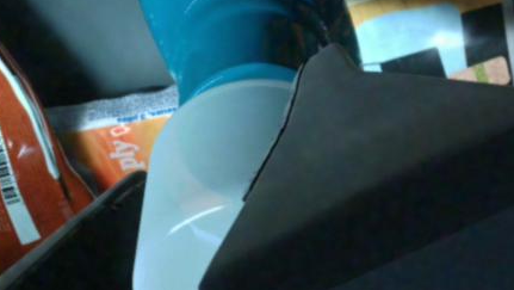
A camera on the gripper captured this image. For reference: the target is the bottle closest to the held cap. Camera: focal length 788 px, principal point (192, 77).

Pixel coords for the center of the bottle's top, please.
(257, 139)
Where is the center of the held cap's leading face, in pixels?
(257, 169)
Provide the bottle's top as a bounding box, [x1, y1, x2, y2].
[176, 66, 339, 206]
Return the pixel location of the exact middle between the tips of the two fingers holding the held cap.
(238, 144)
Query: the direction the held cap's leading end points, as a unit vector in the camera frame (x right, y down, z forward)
[0.03, -0.50, 0.87]
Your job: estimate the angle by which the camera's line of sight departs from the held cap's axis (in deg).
37
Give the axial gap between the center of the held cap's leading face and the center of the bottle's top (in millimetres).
5.0
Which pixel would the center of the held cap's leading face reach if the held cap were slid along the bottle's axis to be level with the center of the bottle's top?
(256, 152)
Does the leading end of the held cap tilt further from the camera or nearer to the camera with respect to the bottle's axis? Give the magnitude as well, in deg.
3° nearer
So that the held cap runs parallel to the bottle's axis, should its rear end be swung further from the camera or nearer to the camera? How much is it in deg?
3° nearer
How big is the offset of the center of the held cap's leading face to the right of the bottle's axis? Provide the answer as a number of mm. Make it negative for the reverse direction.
-0.2
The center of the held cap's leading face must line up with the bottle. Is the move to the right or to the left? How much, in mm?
0.2 mm right
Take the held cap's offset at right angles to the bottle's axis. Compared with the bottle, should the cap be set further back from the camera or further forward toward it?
Further forward
